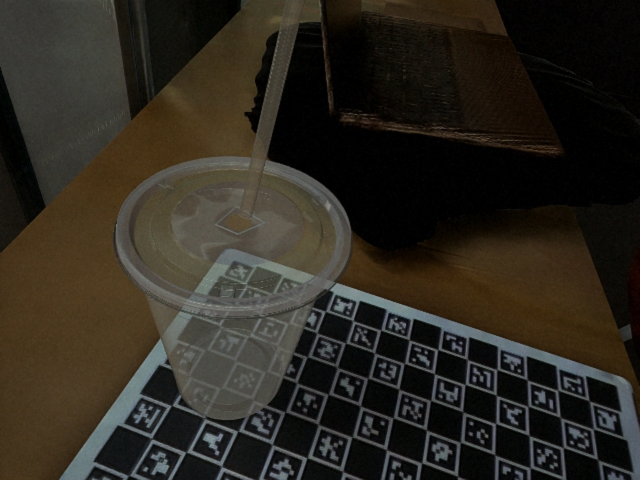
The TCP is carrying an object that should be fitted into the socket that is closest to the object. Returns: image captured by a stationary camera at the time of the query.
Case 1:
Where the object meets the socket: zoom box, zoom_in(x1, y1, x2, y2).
zoom_in(180, 140, 300, 260)
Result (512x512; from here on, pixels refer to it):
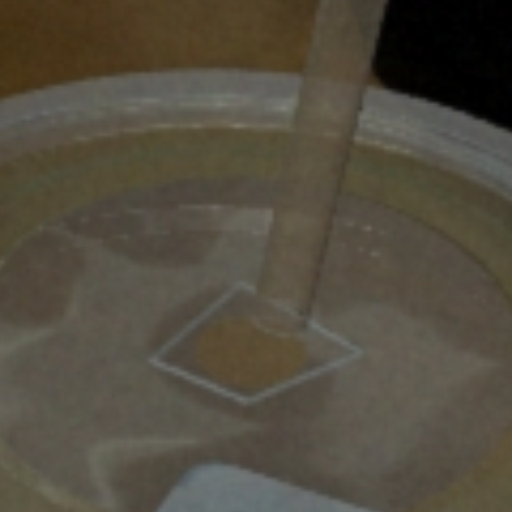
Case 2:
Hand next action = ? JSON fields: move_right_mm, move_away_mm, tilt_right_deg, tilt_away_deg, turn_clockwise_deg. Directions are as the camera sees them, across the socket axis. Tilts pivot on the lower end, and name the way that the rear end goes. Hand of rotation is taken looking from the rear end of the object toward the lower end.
{"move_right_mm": -1.8, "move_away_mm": -0.9, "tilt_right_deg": -9, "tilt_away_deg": -1, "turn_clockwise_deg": 0}
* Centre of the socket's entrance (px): (260, 339)
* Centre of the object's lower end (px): (279, 317)
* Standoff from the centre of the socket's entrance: 2.3 mm
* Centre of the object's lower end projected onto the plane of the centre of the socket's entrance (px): (279, 334)
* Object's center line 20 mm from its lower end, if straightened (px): (285, 156)
